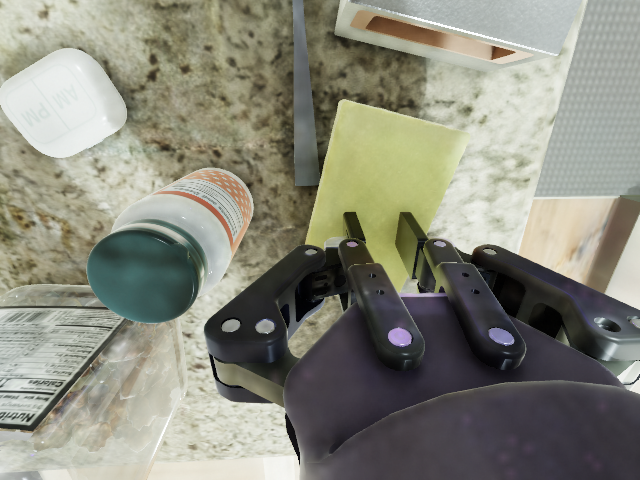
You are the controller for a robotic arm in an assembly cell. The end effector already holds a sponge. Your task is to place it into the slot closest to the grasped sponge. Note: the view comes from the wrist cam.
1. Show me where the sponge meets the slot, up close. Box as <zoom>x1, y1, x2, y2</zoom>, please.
<zoom>290, 0, 610, 320</zoom>
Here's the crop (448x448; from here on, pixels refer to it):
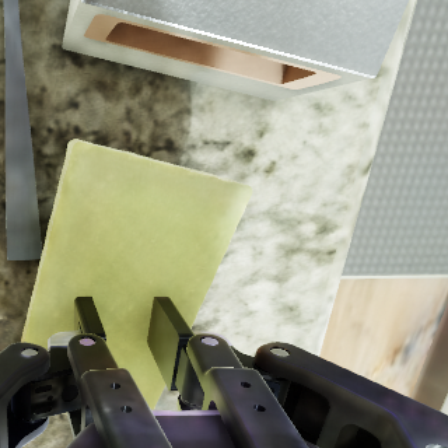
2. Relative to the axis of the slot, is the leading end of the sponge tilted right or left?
right
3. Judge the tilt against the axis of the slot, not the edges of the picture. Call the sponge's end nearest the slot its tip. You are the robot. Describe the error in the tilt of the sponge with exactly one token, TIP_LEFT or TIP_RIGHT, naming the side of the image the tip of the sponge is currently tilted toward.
TIP_RIGHT
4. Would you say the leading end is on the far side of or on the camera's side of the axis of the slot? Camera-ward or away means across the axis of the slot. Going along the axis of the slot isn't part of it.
camera's side
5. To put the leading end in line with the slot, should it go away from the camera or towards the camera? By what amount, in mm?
away, 4.8 mm
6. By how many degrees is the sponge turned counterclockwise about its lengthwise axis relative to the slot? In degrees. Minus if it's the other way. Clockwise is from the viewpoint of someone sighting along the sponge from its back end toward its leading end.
1
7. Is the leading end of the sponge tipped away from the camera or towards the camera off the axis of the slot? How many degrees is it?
towards, 5°
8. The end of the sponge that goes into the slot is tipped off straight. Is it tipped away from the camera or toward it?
toward
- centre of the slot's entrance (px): (208, 55)
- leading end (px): (161, 161)
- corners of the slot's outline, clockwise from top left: (118, 20), (320, 73), (281, 84), (104, 40)
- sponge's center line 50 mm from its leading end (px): (118, 284)
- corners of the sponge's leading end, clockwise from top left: (71, 136), (233, 179), (257, 187), (75, 139)
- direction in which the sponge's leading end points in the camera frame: [0.23, -0.86, -0.46]
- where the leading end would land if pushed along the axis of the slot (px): (192, 49)
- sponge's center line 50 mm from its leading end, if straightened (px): (125, 289)
